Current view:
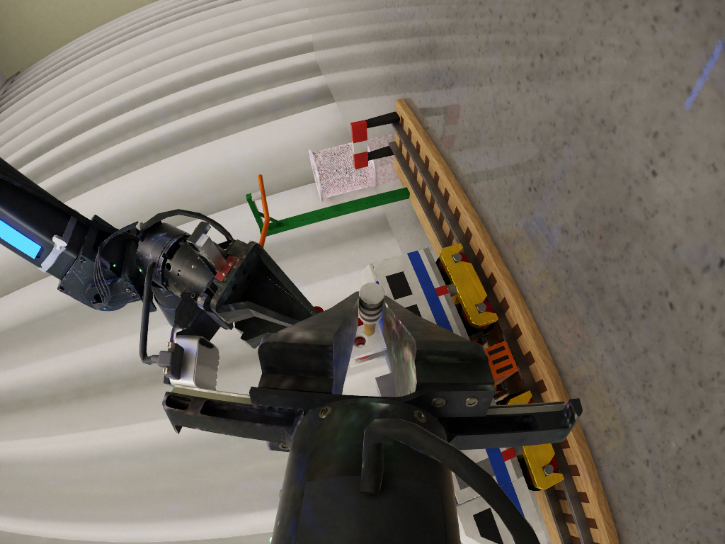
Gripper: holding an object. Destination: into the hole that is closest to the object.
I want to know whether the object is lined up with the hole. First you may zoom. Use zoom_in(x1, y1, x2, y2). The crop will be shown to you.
zoom_in(310, 270, 410, 370)
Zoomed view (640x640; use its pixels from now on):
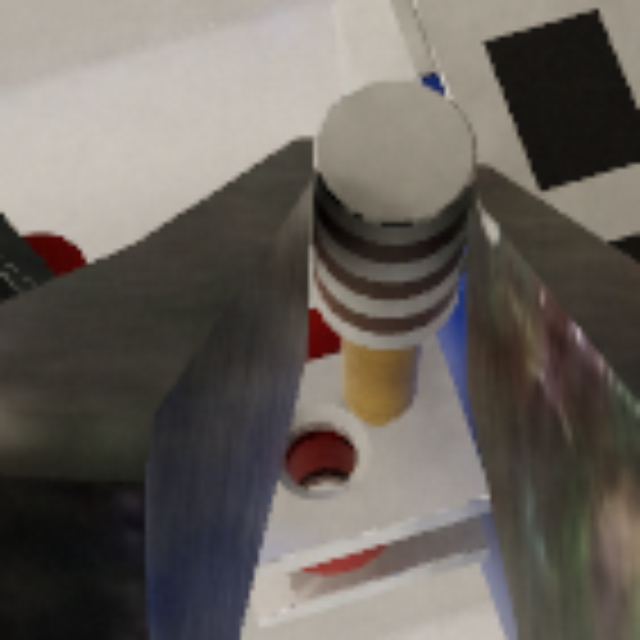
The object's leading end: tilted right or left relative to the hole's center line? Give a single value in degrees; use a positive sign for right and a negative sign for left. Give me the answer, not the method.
-2
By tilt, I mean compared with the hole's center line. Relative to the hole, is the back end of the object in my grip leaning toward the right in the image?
Yes
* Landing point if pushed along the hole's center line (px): [376, 443]
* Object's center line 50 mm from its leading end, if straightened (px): [375, 226]
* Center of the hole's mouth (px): [318, 452]
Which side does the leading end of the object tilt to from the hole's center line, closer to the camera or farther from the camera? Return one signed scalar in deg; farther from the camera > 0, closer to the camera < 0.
-1
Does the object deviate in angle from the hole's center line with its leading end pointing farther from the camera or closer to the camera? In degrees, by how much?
Closer, 1°
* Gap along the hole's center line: 10 mm
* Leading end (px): [376, 414]
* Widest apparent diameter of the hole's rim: 90 px
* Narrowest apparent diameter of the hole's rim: 83 px
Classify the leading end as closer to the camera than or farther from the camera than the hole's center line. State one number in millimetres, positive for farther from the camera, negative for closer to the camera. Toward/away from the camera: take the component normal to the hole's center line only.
1
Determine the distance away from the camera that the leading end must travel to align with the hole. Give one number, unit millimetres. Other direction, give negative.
-1
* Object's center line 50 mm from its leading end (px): [390, 218]
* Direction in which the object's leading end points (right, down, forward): [-0.01, 0.51, 0.86]
